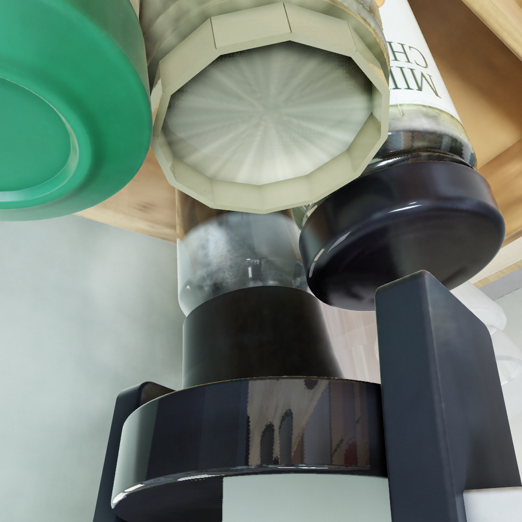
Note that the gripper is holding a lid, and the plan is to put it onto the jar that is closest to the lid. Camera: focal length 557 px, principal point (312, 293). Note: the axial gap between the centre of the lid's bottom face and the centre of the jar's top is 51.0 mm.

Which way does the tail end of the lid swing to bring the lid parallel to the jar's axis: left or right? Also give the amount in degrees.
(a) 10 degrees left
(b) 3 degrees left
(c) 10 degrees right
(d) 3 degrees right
c
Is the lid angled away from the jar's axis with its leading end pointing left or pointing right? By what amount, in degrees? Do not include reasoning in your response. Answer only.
Right, 10 degrees
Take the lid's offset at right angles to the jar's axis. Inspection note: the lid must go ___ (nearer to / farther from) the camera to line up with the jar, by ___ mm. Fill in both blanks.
Nearer to, 9.8 mm
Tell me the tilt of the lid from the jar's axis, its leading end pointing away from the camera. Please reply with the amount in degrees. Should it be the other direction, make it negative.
4
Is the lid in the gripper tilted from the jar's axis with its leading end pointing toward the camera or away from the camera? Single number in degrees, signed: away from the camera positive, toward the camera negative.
4
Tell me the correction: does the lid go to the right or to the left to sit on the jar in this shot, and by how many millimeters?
To the right, 6.9 millimeters
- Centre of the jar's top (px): (274, 140)
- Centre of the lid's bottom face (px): (291, 439)
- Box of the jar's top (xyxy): [152, 33, 390, 212]
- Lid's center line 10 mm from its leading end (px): (291, 508)
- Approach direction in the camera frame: [-0.19, -0.87, 0.46]
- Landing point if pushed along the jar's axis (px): (245, 181)
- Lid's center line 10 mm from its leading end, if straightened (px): (303, 507)
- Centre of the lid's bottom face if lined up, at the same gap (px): (334, 413)
